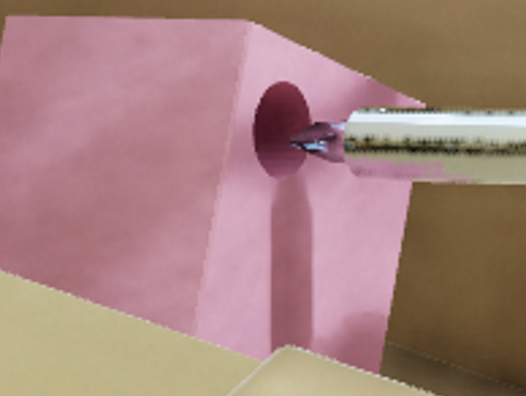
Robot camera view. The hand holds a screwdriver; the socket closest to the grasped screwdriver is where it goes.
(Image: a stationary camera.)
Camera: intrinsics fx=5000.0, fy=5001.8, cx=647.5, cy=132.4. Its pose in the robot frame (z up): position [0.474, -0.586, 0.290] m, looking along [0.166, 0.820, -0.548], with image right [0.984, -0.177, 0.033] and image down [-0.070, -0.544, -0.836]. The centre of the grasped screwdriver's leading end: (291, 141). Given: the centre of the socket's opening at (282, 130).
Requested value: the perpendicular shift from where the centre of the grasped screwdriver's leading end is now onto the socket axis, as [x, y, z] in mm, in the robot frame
[-1.0, -0.3, 1.9]

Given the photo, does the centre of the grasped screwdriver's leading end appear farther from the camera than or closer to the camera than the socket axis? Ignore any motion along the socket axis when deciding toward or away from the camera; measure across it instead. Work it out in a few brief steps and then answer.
Leading end at (291, 141), socket at (282, 130)
Gap along the axis ≈ 0.3 mm
Pushed straight in, it lands at (289, 141)
Its miss has a component of 7.8 px farther from the camera
Scale that way ≈ 4.61 px/mm
Offset = 7.8 / 4.61 = 1.7 mm
So: Farther

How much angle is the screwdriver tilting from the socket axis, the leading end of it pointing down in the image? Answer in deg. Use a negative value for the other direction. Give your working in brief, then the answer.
Leading end at (291, 141)
30 mm back along its center line: (485, 146)
If it were straight, that would be at (486, 148)
The difference has a component of 2.6 px up in the image
At about 8.0 px/mm, that's 2.6 / 8.0 = 0.3 mm
Its rear end leans asin(0.3 / 30) = 1° that way, so its leading end points down in the image
So: 1

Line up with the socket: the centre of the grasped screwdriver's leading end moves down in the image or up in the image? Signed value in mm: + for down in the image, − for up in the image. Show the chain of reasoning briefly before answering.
Leading end at (291, 141), socket at (282, 130)
Gap along the axis ≈ 0.3 mm
Pushed straight in, it lands at (289, 141)
Its miss has a component of 10.8 px down in the image
Scale that way ≈ 7.81 px/mm
Offset = 10.8 / 7.81 = 1.4 mm
So: -1.4

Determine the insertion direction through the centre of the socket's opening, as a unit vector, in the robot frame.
[-0.74, 0.60, -0.29]
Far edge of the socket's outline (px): (311, 131)
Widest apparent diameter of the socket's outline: 98 px
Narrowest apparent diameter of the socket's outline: 58 px
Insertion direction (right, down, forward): [-0.85, -0.03, 0.53]
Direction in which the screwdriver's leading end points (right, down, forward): [-0.85, -0.02, 0.53]
